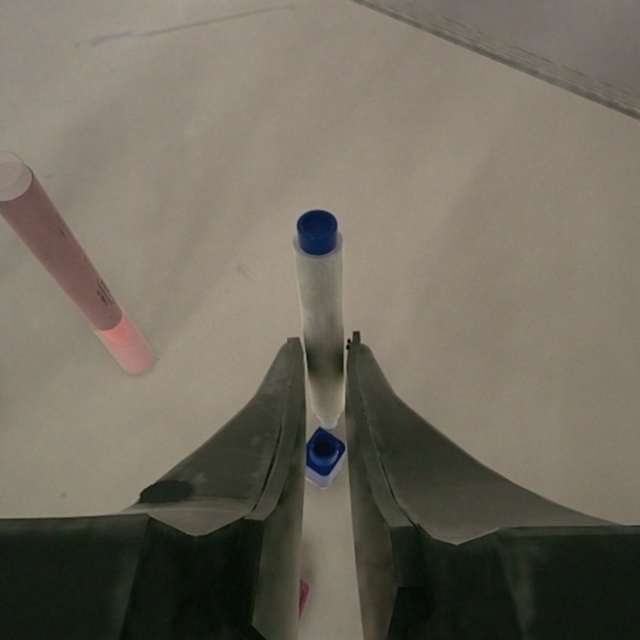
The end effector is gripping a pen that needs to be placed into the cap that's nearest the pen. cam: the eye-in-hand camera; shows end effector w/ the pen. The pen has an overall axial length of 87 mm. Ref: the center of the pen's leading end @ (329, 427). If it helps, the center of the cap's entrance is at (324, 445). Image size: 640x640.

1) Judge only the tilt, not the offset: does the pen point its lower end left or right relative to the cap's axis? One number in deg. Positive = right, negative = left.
3
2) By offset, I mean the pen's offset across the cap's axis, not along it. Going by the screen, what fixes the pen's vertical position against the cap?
Bring it lower
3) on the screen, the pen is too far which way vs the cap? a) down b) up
b
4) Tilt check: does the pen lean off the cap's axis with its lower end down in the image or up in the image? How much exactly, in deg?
down, 10°
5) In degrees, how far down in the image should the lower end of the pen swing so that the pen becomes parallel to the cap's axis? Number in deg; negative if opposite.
-10
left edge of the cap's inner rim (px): (312, 445)
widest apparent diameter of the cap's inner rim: 24 px
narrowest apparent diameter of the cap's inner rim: 23 px
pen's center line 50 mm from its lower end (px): (323, 335)
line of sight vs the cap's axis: 13°
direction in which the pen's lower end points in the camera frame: [0.04, 0.57, 0.82]
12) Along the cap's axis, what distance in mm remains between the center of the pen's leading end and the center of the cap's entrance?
Unclear from nearly end-on: about 8 to 28 mm. A side view would settle it.
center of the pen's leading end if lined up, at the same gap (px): (324, 437)
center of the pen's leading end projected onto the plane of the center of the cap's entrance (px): (328, 436)
